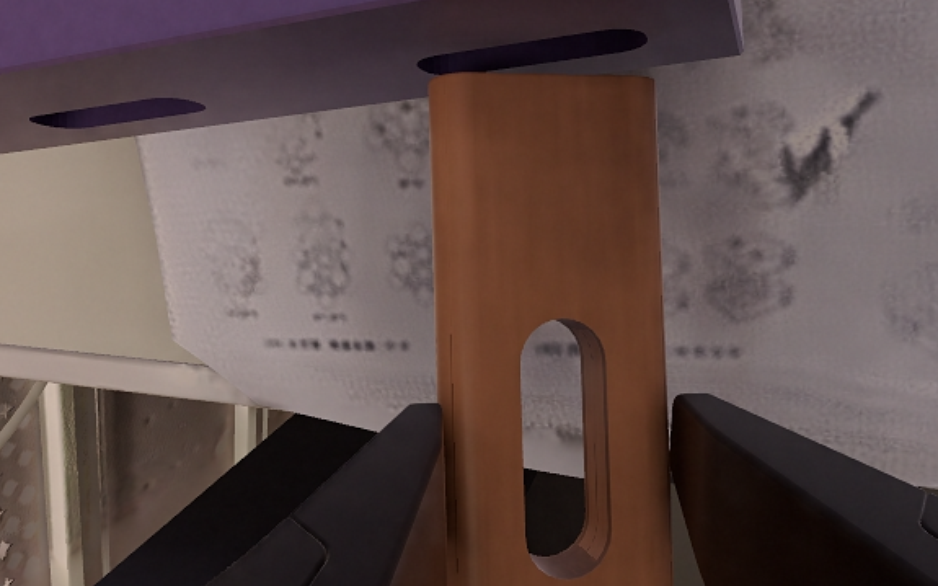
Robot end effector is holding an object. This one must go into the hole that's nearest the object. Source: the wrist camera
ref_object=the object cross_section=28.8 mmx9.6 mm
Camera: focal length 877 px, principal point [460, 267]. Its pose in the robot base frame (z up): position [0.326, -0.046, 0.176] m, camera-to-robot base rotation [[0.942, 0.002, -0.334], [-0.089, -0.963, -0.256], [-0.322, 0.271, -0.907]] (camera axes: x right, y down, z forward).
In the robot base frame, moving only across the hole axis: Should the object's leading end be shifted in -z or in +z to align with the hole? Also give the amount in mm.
0.2 mm +z

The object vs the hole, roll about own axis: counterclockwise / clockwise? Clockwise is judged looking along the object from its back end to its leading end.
Clockwise

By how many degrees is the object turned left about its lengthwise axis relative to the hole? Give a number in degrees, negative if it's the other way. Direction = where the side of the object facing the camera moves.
-31

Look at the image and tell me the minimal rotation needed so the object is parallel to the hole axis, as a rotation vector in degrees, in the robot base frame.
[0, 0, 1]

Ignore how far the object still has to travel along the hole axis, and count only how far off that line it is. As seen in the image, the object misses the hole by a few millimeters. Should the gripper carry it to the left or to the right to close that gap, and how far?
To the left, 1.6 mm

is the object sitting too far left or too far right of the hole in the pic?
too far right

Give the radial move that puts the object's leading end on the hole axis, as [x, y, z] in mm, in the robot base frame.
[-1.6, 0.0, 0.2]

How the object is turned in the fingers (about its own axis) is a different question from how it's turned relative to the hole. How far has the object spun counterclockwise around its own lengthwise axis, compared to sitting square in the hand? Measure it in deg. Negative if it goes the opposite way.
-10

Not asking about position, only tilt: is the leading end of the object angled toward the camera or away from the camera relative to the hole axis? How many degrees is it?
0 degrees

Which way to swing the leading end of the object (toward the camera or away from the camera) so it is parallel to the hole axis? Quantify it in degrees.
0 degrees

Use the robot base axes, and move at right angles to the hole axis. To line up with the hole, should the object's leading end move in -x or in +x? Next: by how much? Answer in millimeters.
1.6 mm -x

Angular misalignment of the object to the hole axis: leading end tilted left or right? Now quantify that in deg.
1 degree right

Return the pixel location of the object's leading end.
[542, 83]

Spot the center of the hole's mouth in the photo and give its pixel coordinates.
[528, 54]

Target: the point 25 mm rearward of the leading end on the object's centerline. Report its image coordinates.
[549, 283]

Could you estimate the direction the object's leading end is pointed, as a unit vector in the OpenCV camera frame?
[-0.03, -1.00, 0.04]

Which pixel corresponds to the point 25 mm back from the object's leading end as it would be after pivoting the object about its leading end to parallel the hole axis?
[552, 283]

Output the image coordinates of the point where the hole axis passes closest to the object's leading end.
[530, 85]

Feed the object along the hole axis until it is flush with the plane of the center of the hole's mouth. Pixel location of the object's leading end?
[541, 52]
